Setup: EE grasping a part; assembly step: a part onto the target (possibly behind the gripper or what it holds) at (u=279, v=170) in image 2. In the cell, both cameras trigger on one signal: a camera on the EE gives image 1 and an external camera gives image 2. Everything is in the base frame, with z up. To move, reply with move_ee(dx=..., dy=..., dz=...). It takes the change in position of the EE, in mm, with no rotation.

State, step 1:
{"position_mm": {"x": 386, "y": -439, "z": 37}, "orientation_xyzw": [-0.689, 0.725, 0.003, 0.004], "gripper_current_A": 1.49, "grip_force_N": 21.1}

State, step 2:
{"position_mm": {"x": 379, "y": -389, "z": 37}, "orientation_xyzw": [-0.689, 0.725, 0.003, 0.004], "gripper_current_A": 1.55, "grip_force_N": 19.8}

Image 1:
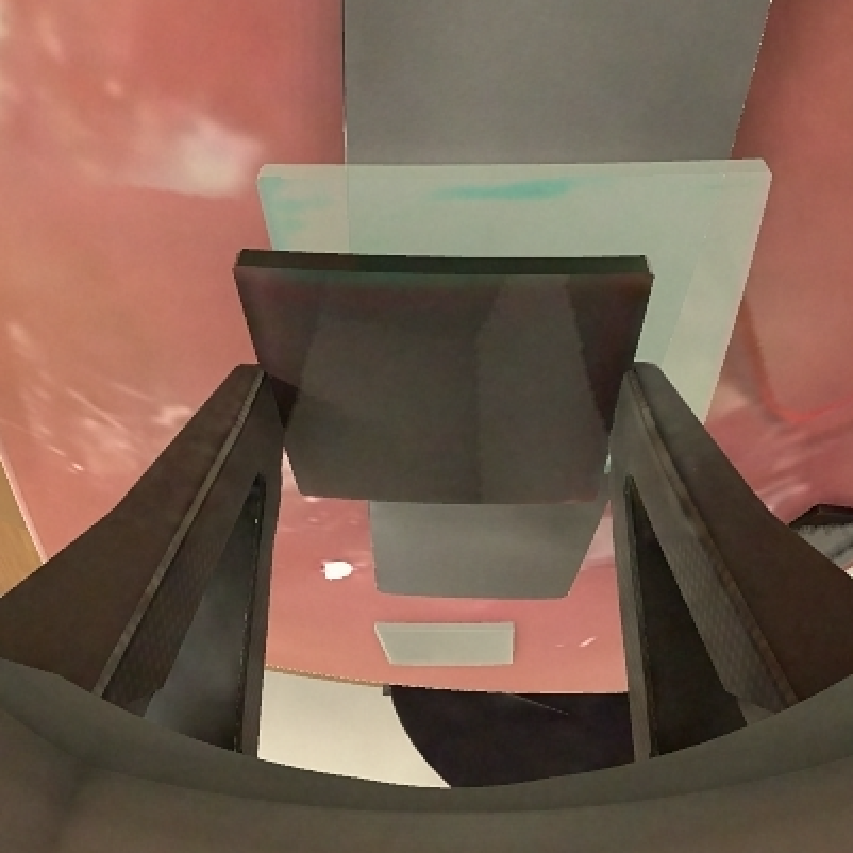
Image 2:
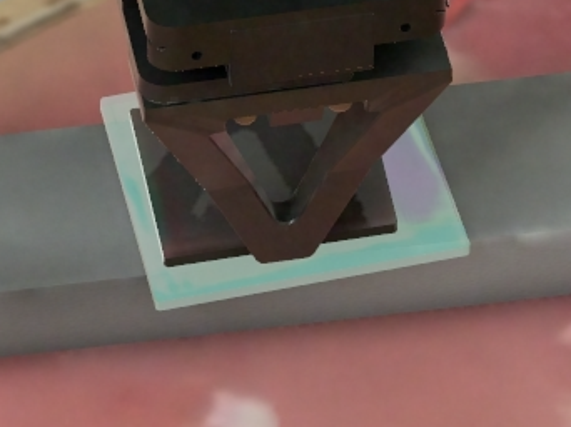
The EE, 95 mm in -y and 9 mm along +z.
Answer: move_ee(dx=0, dy=-95, dz=9)

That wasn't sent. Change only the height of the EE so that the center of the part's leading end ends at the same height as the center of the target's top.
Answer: move_ee(dx=0, dy=0, dz=-11)

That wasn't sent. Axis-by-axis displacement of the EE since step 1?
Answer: {"x": -7, "y": 50, "z": 0}

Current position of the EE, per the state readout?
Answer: {"x": 379, "y": -389, "z": 37}
